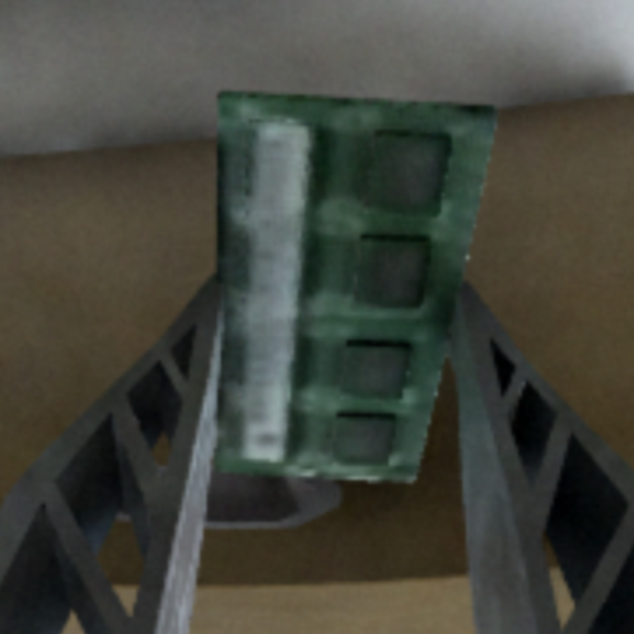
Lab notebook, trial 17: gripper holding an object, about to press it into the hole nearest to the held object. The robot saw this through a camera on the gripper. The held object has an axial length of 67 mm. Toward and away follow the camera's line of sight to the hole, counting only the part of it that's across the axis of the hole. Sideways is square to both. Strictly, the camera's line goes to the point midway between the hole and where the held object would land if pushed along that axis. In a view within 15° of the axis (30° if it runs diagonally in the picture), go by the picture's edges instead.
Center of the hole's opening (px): [208, 496]
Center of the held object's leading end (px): [314, 475]
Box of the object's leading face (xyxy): [214, 466, 414, 482]
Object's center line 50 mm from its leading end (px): [346, 223]
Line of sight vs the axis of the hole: 26.4 deg
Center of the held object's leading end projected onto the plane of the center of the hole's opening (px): [329, 511]
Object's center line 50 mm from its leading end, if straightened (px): [240, 288]
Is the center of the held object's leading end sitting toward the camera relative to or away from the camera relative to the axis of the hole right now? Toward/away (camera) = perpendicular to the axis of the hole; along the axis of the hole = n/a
Toward
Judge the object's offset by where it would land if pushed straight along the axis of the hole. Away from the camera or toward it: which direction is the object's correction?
Away from the camera.
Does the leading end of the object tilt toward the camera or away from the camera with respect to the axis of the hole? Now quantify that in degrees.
Toward, 3.5 deg
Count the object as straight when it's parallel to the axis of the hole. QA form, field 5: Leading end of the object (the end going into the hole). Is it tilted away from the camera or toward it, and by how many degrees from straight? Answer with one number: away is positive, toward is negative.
-3.5°
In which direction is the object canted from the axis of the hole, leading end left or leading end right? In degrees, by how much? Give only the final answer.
Left, 16.0 deg
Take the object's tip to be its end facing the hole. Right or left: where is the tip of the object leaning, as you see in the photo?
left
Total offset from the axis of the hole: 19.3 mm
